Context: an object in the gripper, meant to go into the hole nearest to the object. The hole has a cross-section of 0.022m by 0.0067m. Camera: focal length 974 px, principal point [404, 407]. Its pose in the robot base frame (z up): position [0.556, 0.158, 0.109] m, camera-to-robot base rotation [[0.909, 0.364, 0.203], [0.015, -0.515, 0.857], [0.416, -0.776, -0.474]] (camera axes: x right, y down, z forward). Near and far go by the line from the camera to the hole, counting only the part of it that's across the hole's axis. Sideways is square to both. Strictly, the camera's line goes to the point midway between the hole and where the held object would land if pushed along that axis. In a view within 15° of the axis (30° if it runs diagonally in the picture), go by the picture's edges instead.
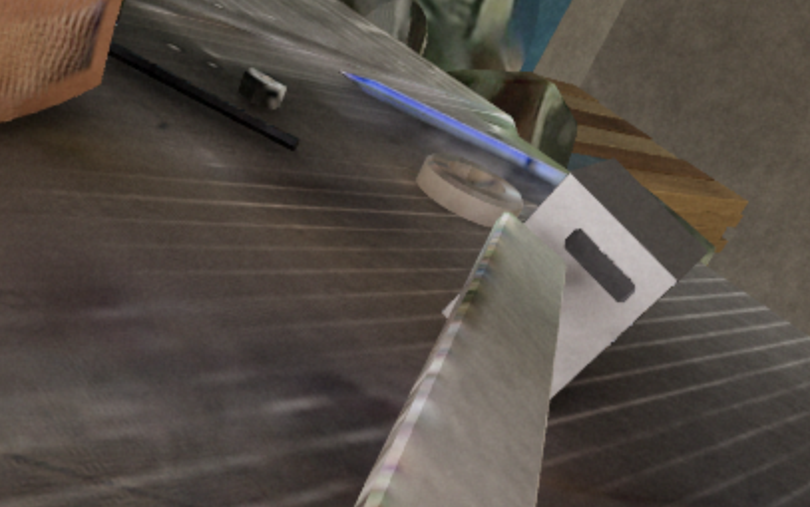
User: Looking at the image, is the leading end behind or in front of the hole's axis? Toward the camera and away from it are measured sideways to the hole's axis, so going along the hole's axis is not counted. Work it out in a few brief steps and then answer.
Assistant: Leading end at [532, 243], hole at [599, 265]
Gap along the axis ≈ 12.6 mm
Pushed straight in, it lands at [547, 236]
Its miss has a component of 31.4 px away from the viewer
Scale that way ≈ 3.83 px/mm
Offset = 31.4 / 3.83 = 8.2 mm
Answer: Behind
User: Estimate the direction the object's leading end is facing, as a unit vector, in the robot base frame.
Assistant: [0.21, 0.98, -0.05]
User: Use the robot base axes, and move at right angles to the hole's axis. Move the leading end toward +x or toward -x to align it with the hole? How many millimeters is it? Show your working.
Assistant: Move toward the bottom of the picture ≈ 13.1 mm, along [0.77, -0.39, -0.50]
Move away from the viewer ≈ -8.2 mm, along [-0.44, 0.23, -0.87]
x: 13.1 × 0.77 + -8.2 × -0.44 = 13.7 mm
Answer: +x, 13.7 mm
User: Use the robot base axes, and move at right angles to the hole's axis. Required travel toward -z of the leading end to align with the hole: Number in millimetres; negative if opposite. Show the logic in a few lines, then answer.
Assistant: Move toward the bottom of the picture ≈ 13.1 mm, along [0.77, -0.39, -0.50]
Move away from the viewer ≈ -8.2 mm, along [-0.44, 0.23, -0.87]
z: 13.1 × -0.5 + -8.2 × -0.87 = 0.6 mm
Answer: -0.6
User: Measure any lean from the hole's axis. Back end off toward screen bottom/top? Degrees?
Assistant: Toward screen bottom, 11°
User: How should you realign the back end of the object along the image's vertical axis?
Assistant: Tilt it up
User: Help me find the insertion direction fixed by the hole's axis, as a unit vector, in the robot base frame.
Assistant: [0.45, 0.89, 0.00]
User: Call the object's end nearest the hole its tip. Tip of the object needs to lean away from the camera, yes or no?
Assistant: No
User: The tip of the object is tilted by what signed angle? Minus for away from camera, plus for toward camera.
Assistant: -10°
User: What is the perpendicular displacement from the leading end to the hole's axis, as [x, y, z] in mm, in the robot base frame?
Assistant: [13.8, -7.0, 0.6]
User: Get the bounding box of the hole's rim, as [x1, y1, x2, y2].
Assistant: [564, 229, 635, 302]
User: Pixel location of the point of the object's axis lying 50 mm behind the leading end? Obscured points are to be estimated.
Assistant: [515, 303]
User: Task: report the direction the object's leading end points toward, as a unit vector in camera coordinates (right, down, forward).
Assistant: [0.18, -0.39, 0.90]
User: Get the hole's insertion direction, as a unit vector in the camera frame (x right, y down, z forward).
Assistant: [0.43, -0.29, 0.86]
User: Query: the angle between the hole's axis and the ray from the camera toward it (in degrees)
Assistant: 17 deg
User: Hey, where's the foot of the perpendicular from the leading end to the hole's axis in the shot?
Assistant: [586, 274]
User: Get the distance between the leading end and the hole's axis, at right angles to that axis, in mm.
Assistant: 15.5 mm
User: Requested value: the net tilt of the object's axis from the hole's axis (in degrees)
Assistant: 15 deg
